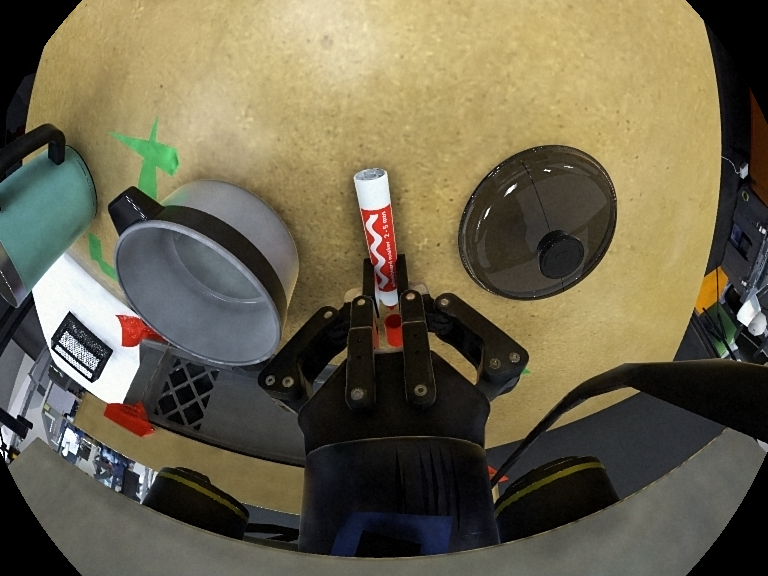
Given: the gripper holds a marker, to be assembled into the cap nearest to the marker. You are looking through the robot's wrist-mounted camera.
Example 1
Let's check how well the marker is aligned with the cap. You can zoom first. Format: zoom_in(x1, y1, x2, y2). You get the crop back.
zoom_in(340, 260, 440, 360)
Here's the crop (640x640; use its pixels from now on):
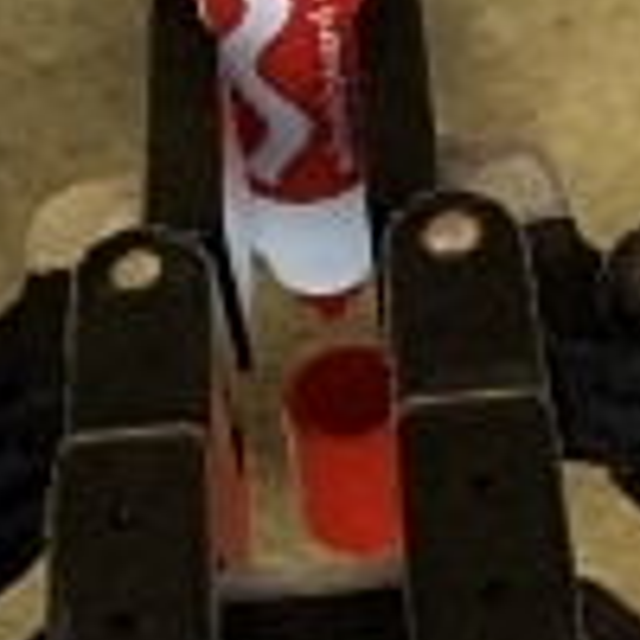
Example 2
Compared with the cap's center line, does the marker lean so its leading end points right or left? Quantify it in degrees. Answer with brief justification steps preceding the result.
Leading end at (332, 311)
30 mm back along its center line: (303, 129)
If it were straight, that would be at (301, 125)
The difference has a component of 1.5 px right
At about 9.23 px/mm, that's 1.5 / 9.23 = 0.2 mm
Its back end leans asin(0.2 / 30) = 0° that way
Answer: 0°
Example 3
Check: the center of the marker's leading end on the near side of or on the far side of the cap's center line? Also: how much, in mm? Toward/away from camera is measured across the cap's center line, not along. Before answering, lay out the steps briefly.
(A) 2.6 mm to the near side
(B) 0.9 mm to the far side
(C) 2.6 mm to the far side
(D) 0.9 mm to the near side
Leading end at (332, 311), cap at (348, 393)
Gap along the axis ≈ 12.5 mm
Pushed straight in, it lands at (343, 378)
Its miss has a component of 15.9 px to the far side
Scale that way ≈ 6.12 px/mm
Offset = 15.9 / 6.12 = 2.6 mm
Answer: C
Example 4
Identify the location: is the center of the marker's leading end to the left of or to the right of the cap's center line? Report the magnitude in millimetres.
0.2 mm left
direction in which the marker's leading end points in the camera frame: [0.13, 0.71, 0.70]
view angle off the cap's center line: 40°
